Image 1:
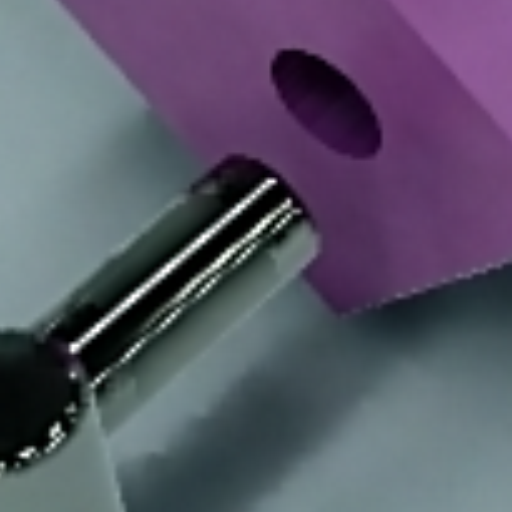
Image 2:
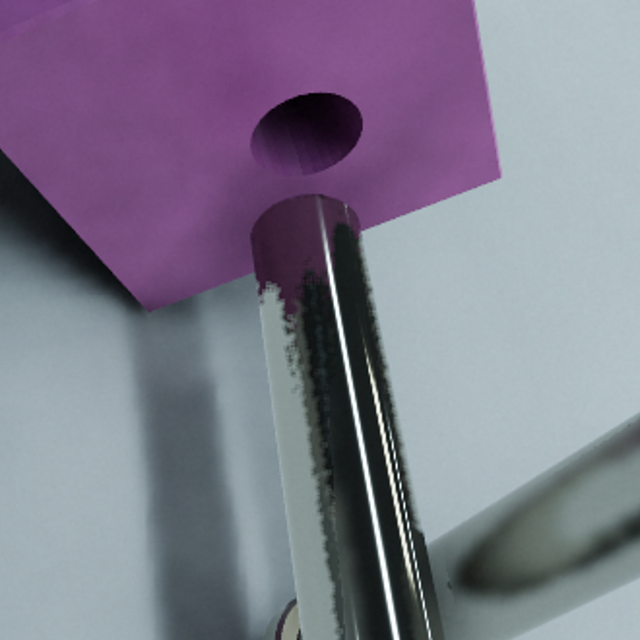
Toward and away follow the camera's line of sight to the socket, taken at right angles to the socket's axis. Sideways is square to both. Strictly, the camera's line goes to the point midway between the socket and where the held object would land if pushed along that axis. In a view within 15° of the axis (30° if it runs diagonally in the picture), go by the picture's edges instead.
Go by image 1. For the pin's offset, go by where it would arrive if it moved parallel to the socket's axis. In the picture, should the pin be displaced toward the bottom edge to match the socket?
No

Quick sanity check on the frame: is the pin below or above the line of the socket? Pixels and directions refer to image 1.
Below

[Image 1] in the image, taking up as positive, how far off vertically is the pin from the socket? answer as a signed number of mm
-3.1 mm

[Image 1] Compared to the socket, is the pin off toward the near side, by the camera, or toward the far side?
Toward the far side, 4.0 mm.

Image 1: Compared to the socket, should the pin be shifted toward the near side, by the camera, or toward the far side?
Toward the near side, 4.0 mm.

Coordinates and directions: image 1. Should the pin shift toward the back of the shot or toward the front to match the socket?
Toward the front

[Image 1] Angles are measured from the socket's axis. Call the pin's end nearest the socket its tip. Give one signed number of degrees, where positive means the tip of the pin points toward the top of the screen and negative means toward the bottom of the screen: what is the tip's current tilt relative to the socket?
-4

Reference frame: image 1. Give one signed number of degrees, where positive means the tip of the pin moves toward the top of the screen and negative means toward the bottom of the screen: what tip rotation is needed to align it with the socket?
4

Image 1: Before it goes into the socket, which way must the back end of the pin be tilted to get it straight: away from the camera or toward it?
The back end must be tilted 5° toward the camera.

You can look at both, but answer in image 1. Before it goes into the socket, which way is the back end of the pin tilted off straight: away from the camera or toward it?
The back end is tilted 5° away from the camera.

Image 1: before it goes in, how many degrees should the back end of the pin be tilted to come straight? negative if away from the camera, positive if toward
+5°
